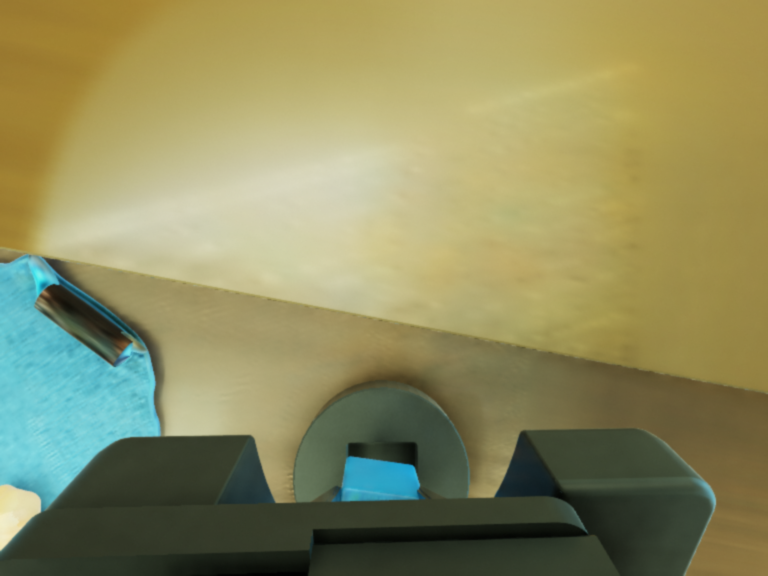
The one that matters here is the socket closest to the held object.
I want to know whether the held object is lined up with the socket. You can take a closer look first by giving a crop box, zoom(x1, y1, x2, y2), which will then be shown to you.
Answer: zoom(310, 380, 480, 550)
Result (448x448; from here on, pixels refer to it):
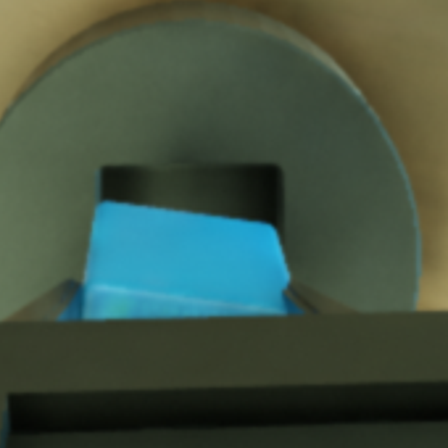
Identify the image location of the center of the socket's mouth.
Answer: [189, 257]
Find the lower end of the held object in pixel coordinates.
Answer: [174, 298]
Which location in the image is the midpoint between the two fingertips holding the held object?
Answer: [168, 302]
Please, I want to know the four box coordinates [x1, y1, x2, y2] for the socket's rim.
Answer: [93, 163, 284, 353]
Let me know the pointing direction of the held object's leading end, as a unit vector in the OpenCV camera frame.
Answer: [-0.04, 0.07, 1.00]
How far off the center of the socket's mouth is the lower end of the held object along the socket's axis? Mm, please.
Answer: 17.6 mm
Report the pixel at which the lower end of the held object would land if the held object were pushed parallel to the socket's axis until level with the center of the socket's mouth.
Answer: [174, 250]
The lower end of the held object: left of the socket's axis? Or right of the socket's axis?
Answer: left
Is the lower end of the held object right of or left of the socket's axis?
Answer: left
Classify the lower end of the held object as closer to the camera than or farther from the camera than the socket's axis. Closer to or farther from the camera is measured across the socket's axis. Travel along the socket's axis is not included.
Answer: closer
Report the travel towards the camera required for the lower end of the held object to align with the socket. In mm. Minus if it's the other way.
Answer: -1.5
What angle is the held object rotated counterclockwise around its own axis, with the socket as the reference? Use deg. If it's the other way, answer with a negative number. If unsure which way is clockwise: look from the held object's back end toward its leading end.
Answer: -9
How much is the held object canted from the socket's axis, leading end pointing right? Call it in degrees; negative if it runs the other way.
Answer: -1
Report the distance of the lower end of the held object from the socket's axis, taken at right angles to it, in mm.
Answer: 3.1 mm
